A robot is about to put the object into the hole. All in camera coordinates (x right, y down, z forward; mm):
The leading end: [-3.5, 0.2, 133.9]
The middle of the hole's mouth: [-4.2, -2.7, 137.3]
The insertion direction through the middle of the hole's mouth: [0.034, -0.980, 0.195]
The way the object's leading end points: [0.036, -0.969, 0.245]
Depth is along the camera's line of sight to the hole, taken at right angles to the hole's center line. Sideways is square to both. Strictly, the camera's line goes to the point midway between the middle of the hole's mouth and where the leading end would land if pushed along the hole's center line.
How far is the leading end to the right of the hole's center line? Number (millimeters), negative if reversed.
0.6
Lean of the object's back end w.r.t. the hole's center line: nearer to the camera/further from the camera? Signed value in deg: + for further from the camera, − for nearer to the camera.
-3
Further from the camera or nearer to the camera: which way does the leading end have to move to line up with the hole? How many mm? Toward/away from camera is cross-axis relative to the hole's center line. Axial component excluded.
2.8 mm further
